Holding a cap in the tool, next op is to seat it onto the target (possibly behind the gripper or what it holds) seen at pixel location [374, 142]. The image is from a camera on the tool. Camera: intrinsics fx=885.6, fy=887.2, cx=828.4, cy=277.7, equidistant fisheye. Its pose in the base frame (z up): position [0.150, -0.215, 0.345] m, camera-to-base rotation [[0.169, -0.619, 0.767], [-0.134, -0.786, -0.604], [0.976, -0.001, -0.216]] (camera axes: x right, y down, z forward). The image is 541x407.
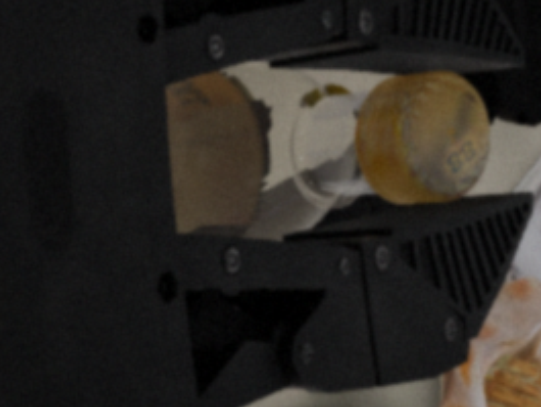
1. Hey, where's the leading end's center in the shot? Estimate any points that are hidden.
[402, 139]

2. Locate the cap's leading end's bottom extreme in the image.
[407, 203]

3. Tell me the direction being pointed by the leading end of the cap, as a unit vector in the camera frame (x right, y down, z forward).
[-0.93, -0.04, 0.36]

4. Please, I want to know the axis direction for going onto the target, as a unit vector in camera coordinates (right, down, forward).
[-0.98, 0.00, 0.22]

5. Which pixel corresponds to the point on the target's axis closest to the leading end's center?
[403, 139]

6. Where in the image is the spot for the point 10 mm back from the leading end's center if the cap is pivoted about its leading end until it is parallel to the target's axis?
[434, 136]

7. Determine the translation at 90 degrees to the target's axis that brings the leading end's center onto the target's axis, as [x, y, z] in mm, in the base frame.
[0.3, -0.2, 0.0]

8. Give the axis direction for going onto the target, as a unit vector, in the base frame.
[0.00, 0.00, -1.00]

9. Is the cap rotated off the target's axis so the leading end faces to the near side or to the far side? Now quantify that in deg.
9° to the far side

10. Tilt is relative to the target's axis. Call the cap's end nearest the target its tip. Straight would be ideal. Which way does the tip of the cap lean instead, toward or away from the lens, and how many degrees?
Away from the lens, 9°
